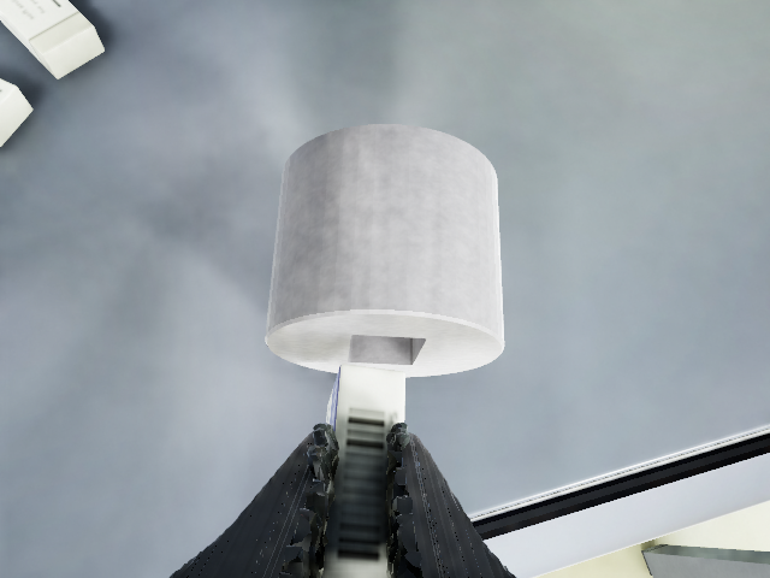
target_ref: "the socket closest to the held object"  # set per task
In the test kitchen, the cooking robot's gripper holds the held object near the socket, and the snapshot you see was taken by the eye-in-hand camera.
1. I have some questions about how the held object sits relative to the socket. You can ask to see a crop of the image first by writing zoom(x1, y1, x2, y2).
zoom(130, 178, 530, 578)
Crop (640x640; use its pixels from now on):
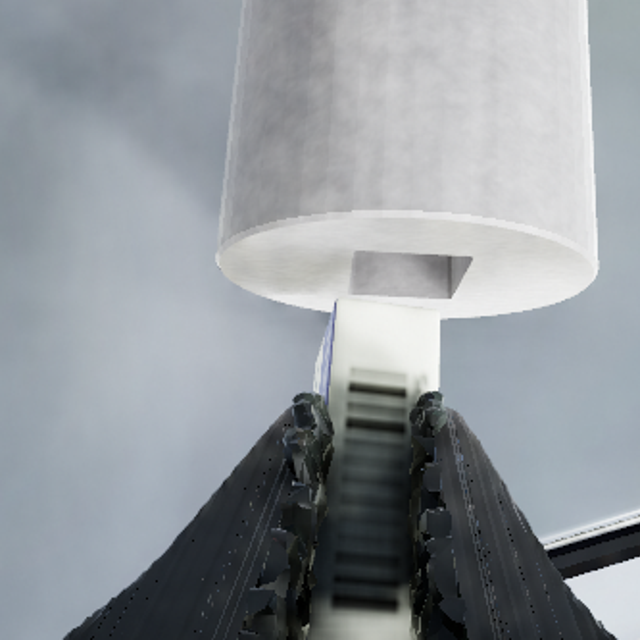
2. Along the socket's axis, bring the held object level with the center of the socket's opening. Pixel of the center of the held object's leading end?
(377, 260)
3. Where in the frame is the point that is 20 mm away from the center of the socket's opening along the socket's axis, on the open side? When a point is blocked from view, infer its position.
(401, 455)
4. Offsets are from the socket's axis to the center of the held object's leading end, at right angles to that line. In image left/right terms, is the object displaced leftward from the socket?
Yes
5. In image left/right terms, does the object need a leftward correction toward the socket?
No
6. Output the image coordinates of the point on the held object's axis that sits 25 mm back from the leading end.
(358, 585)
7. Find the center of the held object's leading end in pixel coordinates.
(374, 335)
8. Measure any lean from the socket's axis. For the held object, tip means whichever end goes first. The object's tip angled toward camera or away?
away
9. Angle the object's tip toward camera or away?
toward
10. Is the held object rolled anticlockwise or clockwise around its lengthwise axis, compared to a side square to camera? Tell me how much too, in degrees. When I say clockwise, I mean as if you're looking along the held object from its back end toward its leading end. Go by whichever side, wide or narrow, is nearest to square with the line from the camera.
clockwise, 8°
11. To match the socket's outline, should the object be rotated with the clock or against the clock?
against
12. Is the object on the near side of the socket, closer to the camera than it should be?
Yes
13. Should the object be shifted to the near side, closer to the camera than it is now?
No
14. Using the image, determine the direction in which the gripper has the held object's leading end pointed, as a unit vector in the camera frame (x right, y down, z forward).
[0.04, -0.83, 0.55]
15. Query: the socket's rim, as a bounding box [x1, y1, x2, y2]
[347, 250, 474, 299]
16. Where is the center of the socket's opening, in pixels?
(406, 277)
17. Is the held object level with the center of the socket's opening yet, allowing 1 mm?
no
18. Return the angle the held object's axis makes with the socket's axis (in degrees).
13°
